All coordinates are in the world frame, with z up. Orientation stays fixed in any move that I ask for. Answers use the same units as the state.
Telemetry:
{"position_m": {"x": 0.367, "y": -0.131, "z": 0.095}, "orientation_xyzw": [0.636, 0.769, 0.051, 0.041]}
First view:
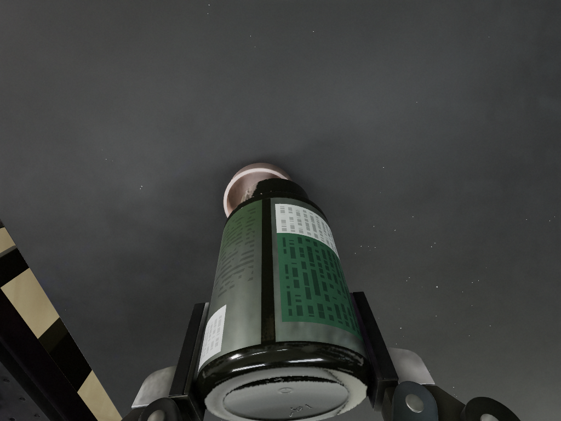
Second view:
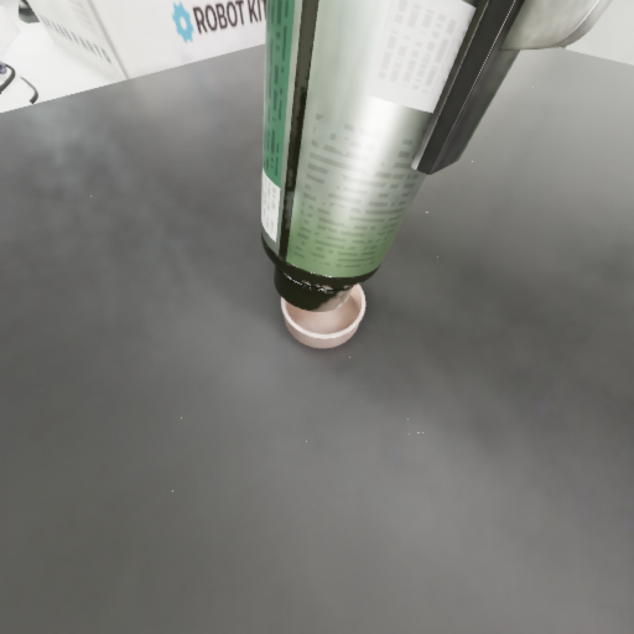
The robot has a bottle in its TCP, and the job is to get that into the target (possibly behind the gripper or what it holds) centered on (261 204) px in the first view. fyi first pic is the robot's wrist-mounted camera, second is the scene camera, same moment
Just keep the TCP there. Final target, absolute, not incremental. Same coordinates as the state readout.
{"x": 0.367, "y": -0.131, "z": 0.095}

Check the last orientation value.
[0.636, 0.769, 0.051, 0.041]
